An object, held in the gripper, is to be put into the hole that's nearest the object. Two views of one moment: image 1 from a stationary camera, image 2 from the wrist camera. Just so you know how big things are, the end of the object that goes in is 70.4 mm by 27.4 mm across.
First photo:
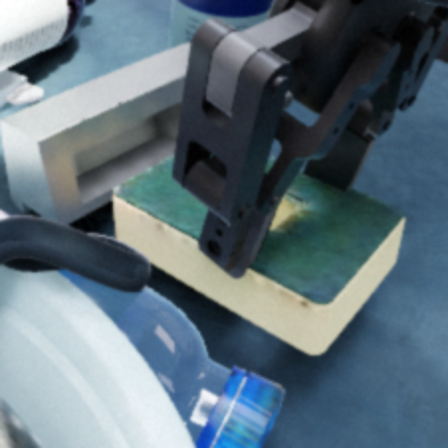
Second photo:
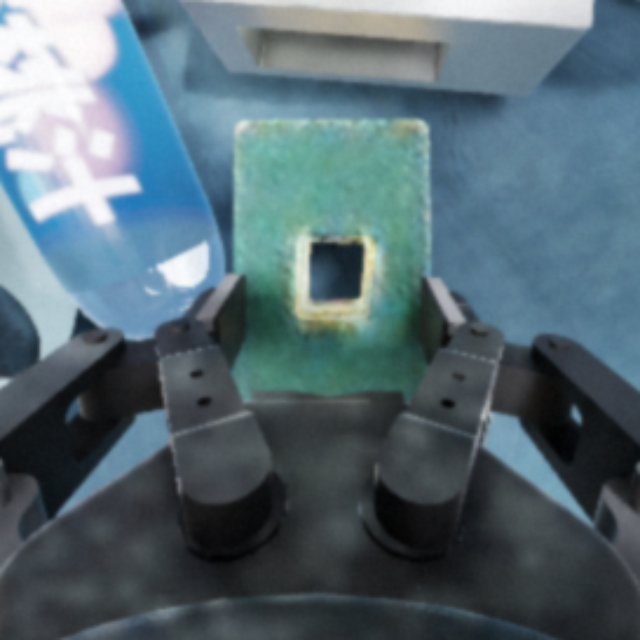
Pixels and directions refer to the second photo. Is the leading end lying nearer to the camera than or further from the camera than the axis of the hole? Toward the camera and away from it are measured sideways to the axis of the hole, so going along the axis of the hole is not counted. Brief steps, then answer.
The second photo: leading end at x=333, y=127, hole at x=344, y=56
The first photo: leading end at x=163, y=184, hole at x=135, y=150
Let g be the gap along the axis, d the offset away from the second photo's camera, and s the offset to the right in the second photo
s ≈ -1.3 mm
In the second photo it looks 24.8 mm out along the axis: 0.89 g + 0.46 d = 24.8
In the first photo it looks 9.1 mm across the axis (down is positive): 0.8 d - 0.59 s = 9.1
Solving: g = 22.5 mm, d = 10.4 mm
Answer: Further
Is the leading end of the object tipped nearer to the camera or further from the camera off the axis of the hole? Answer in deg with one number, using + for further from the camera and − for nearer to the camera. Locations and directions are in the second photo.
-4
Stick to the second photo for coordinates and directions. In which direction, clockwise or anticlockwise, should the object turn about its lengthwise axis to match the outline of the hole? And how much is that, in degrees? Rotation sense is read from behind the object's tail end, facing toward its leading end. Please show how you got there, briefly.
Across its leading end, its midline runs from x=247, y=126 to x=419, y=127
Matched to the hole, that would run from x=248, y=128 to x=420, y=125
So it's rolled about 3° clockwise
Answer: 3 deg anticlockwise
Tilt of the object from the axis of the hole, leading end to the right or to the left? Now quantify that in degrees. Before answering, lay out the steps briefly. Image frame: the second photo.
Leading end at x=333, y=127
50 mm back along its center line: x=334, y=257
If it were straight, that would be at x=319, y=257
The difference has a component of 14.3 px to the right
At about 2.61 px/mm, that's 14.3 / 2.61 = 5.5 mm
Its tail end leans asin(5.5 / 50) = 6° that way, so its leading end points to the left
Answer: 6 deg left
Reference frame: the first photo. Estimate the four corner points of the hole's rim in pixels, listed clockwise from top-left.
x=70, y=153, x=185, y=99, x=191, y=147, x=82, y=205
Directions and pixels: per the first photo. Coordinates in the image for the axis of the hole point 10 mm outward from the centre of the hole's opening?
x=147, y=155
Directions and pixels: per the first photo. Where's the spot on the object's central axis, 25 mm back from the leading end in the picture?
x=203, y=203
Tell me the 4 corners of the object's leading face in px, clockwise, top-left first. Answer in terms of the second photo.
x=238, y=116, x=426, y=117, x=413, y=135, x=254, y=135
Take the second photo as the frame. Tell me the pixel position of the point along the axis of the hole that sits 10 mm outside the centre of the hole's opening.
x=341, y=83
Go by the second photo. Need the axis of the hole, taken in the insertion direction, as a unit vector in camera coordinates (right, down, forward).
[0.10, -0.99, 0.04]
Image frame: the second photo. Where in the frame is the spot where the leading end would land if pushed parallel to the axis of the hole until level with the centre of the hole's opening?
x=339, y=69
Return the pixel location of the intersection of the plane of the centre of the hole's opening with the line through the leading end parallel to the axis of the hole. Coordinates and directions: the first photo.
x=134, y=169
